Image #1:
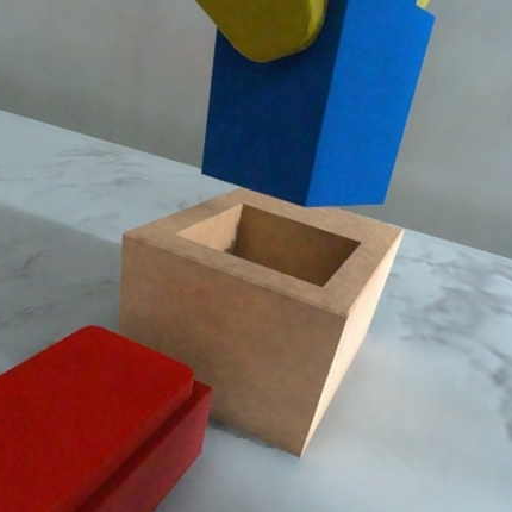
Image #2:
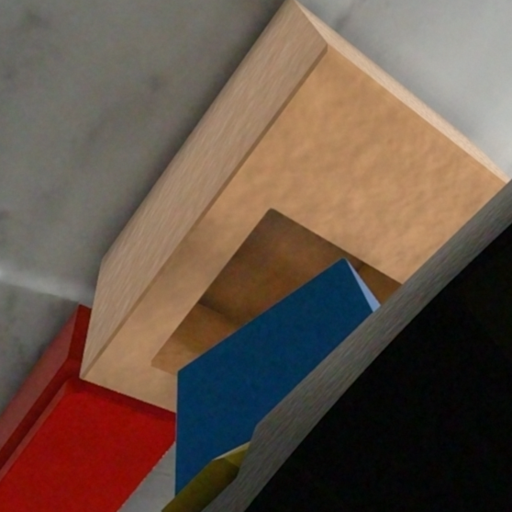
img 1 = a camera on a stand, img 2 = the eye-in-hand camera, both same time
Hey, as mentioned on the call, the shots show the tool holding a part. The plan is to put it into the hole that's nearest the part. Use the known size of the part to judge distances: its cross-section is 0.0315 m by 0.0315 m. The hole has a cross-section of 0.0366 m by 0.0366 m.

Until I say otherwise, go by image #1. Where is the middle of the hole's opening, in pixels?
(275, 238)

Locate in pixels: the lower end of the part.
(293, 189)

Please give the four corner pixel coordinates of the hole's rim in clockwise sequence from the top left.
(173, 233), (242, 203), (362, 242), (322, 287)

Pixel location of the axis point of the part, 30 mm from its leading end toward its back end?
(322, 42)

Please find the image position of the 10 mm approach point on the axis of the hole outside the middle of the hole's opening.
(284, 199)

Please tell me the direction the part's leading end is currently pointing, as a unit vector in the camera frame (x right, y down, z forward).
[-0.16, 0.88, 0.44]

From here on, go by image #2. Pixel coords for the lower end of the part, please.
(315, 377)

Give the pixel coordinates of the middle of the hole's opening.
(294, 331)

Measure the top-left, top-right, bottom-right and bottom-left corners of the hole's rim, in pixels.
(270, 206), (429, 300), (313, 429), (147, 364)

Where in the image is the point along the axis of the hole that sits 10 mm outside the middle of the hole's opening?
(303, 367)

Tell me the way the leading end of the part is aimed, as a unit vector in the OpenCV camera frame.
[-0.26, -0.40, 0.88]

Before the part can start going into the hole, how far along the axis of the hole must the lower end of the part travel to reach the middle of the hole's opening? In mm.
12.5 mm

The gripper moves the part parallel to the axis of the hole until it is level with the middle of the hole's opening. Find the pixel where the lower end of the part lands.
(303, 330)

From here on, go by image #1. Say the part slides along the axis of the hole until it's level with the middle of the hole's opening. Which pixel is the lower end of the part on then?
(282, 239)

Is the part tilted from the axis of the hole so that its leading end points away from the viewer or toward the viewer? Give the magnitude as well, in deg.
toward, 6°

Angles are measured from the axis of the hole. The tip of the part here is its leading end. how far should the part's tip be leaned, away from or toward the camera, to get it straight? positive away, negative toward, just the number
+6°

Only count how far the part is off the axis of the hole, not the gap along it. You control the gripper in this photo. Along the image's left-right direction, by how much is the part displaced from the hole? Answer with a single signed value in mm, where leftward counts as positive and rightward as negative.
-1.6 mm

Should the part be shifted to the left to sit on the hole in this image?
Yes

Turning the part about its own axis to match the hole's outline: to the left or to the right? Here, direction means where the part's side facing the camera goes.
right

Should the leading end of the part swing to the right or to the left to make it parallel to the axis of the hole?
left
